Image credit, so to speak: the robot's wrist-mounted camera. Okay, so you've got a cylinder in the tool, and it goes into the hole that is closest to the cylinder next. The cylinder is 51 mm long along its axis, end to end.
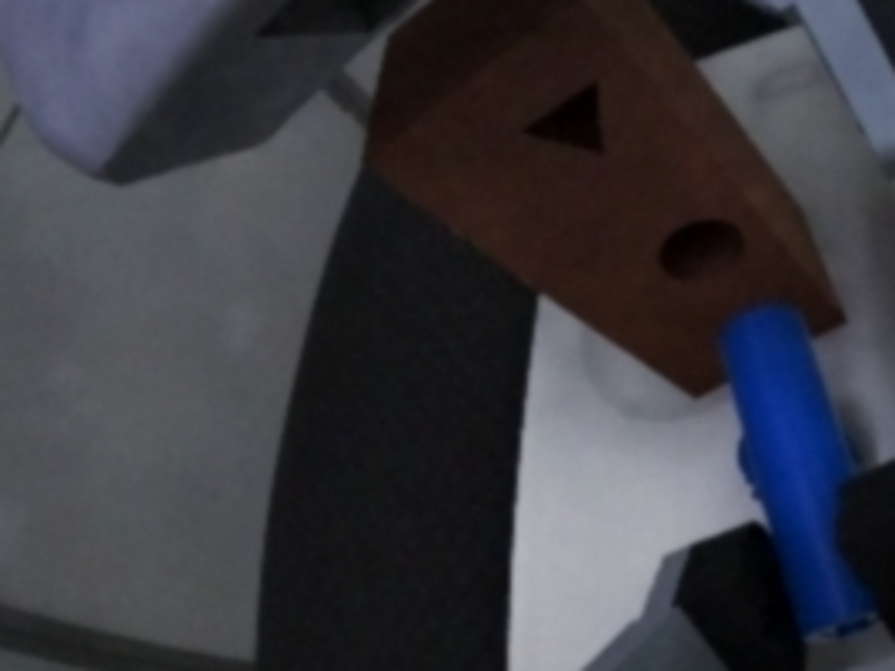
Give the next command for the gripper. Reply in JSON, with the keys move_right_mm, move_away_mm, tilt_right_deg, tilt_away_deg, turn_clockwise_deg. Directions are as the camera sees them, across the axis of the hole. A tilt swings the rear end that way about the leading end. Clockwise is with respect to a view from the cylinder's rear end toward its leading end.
{"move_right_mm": -5.7, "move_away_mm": 0.2, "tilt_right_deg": 1, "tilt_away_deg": -1, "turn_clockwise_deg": 0}
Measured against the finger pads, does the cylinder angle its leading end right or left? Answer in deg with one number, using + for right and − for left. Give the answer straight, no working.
0.0
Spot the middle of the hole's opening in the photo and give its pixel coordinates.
[702, 251]
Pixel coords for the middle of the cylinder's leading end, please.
[761, 329]
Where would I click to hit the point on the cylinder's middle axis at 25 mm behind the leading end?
[802, 466]
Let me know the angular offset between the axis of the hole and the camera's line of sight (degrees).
49.4
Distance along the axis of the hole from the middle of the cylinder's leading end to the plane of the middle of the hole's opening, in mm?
20 mm
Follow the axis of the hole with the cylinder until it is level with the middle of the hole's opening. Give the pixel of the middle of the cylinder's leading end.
[733, 241]
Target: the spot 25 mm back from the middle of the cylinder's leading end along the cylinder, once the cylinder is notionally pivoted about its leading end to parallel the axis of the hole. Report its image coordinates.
[805, 464]
